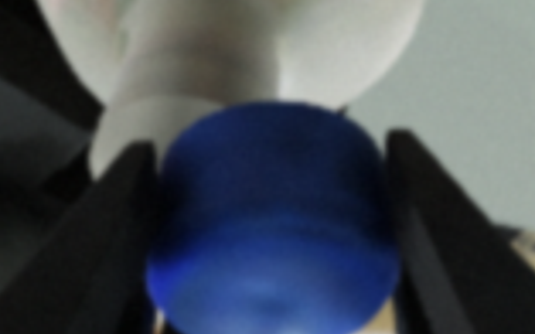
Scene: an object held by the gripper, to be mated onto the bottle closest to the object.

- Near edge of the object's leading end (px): (292, 99)
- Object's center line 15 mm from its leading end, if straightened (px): (261, 283)
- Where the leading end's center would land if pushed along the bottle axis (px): (276, 152)
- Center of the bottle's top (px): (181, 168)
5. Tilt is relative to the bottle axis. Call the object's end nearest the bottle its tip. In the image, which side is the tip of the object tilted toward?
Left
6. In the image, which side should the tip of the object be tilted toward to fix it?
Right
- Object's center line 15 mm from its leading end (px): (274, 292)
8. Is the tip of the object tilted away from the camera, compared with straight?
No
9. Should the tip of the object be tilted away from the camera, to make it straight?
Yes
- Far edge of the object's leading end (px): (256, 250)
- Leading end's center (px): (273, 180)
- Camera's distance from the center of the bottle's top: 11.8 cm
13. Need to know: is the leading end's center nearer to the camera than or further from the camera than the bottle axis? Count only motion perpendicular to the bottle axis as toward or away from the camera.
Nearer
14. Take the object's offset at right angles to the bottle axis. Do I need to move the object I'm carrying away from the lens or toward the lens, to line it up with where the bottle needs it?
I need to move it away from the lens.
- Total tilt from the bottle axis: 8°
